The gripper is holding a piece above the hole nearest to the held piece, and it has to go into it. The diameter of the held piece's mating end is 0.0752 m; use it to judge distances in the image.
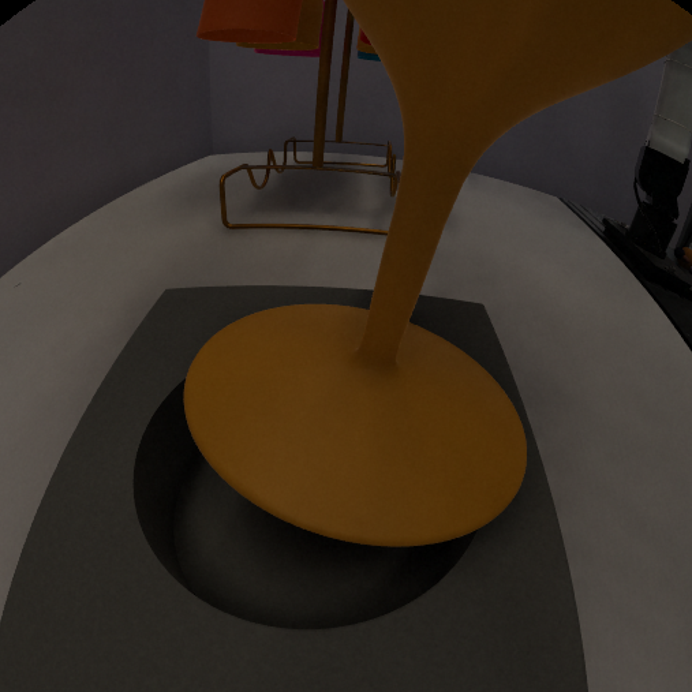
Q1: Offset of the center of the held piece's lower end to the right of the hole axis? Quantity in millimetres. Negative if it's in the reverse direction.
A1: 12

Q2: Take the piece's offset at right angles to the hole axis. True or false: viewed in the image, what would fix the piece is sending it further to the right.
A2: False

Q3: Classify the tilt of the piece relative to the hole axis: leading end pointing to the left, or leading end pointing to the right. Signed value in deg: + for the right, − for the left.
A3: -8

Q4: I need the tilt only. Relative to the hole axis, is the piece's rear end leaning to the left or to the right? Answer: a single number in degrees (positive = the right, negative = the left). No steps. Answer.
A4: 8

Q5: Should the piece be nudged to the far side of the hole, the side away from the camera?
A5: No

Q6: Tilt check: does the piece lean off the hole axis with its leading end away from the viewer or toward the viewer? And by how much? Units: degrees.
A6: toward, 6°
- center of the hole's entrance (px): (308, 441)
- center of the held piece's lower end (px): (366, 390)
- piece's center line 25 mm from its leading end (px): (398, 283)
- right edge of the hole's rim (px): (484, 451)
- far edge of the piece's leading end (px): (361, 313)
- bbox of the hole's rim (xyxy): [133, 334, 488, 629]
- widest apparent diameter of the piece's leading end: 348 px
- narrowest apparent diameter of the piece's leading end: 226 px
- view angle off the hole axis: 39°
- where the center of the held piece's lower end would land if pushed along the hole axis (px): (362, 417)
